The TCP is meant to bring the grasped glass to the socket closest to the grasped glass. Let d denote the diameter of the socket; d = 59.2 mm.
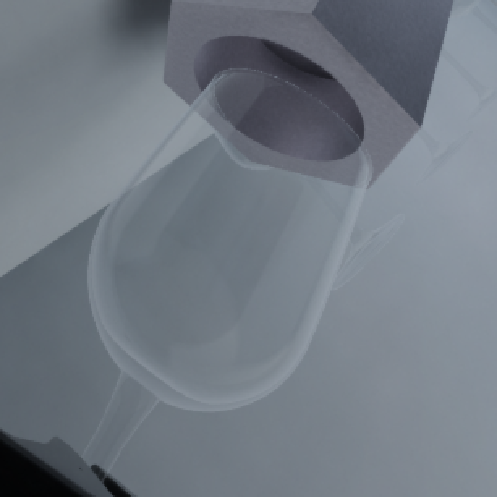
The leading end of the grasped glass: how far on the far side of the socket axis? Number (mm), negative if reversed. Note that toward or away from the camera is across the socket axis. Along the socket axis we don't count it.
-5.6

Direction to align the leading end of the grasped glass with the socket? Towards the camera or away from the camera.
away

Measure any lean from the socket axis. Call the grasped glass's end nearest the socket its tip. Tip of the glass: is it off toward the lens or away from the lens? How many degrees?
Toward the lens, 4.7°

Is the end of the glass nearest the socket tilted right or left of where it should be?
right

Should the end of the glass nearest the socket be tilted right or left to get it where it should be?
left
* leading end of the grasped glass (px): (288, 130)
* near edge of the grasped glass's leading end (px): (308, 91)
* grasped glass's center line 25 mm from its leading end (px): (243, 207)
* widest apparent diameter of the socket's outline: 187 px
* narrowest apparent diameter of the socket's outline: 98 px
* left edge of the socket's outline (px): (194, 59)
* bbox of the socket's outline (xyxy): [194, 35, 363, 160]
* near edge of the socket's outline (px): (297, 52)
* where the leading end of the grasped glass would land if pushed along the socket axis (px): (299, 105)
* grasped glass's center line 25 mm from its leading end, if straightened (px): (251, 209)
